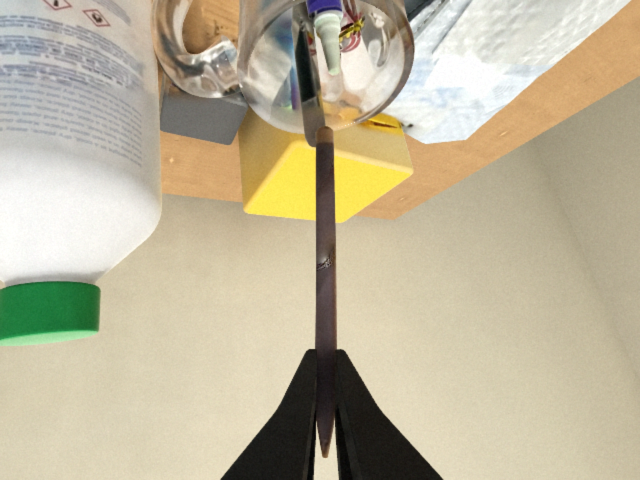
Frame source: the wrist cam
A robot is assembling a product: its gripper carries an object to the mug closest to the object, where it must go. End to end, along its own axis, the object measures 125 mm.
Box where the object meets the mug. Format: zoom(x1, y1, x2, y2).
zoom(190, 0, 500, 310)
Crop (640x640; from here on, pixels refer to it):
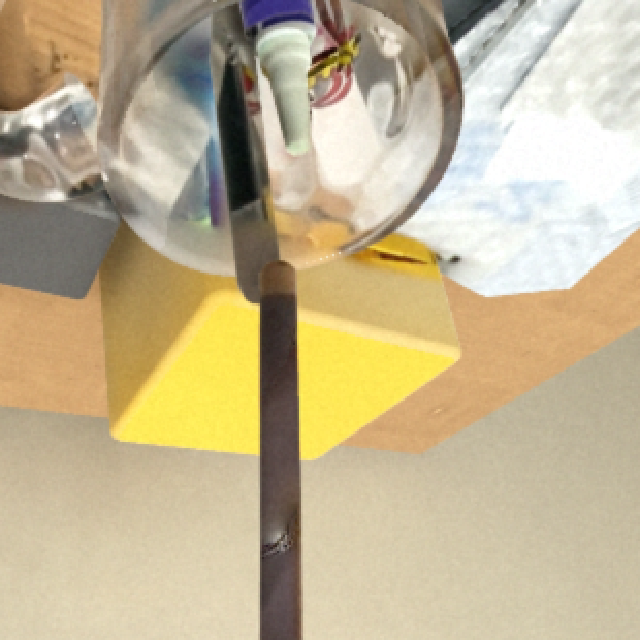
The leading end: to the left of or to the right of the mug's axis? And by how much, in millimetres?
5.0 mm left
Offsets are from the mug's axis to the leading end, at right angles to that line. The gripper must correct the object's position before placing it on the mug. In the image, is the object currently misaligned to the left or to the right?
To the left
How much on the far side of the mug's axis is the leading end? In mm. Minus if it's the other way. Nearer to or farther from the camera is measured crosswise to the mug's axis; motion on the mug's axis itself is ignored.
13.9
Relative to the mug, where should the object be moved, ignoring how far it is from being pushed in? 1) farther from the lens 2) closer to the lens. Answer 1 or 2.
2
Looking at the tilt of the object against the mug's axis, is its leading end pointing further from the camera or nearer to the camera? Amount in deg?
1.3° further
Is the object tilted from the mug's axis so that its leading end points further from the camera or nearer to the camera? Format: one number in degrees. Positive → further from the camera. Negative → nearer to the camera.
1.3
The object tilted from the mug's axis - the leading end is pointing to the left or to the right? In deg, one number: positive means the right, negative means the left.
8.1
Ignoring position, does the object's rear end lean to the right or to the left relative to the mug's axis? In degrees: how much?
8.1° left
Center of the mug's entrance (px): (283, 165)
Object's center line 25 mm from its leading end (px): (278, 370)
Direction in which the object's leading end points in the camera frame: [0.00, -0.94, 0.33]
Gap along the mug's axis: 13.3 mm
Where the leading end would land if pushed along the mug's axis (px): (269, 219)
